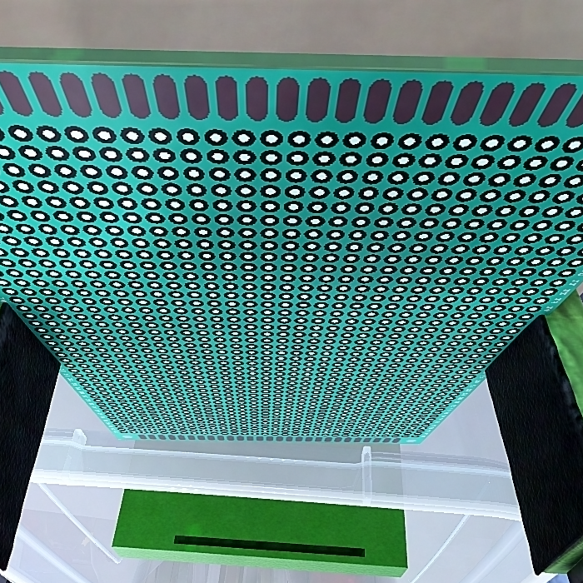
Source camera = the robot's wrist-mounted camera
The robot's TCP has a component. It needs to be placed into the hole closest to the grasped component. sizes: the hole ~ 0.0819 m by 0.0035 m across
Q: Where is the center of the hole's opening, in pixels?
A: [269, 546]
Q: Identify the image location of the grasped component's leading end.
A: [269, 439]
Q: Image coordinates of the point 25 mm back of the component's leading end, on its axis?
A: [271, 411]
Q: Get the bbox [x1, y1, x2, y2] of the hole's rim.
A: [173, 535, 364, 557]
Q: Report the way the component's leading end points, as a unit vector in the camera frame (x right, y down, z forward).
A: [-0.02, 0.44, 0.90]
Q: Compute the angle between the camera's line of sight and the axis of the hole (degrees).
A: 15
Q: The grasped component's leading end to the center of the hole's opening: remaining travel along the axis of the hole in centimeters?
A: Can't tell exactly when looking along the axis: about 9.80 to 12.50 cm. A side view would settle it.
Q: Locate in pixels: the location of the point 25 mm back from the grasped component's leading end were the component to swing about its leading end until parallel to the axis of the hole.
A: [269, 393]
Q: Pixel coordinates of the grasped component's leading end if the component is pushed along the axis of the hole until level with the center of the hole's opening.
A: [269, 553]
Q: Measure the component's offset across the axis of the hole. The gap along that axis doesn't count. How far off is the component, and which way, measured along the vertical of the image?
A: 2.9 mm toward the bottom
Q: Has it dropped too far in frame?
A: Yes
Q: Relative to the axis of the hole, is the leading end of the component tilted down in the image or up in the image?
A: Up
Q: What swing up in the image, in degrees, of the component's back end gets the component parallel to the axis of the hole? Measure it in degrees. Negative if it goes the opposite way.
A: 10
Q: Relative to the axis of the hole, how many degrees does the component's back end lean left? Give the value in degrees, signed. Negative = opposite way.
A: -1
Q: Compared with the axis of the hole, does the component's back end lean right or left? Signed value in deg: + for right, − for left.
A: 1
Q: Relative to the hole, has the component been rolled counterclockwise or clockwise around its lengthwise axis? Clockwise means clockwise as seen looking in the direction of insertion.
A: Counterclockwise
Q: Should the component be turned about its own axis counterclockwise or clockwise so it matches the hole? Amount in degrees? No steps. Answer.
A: 3° clockwise
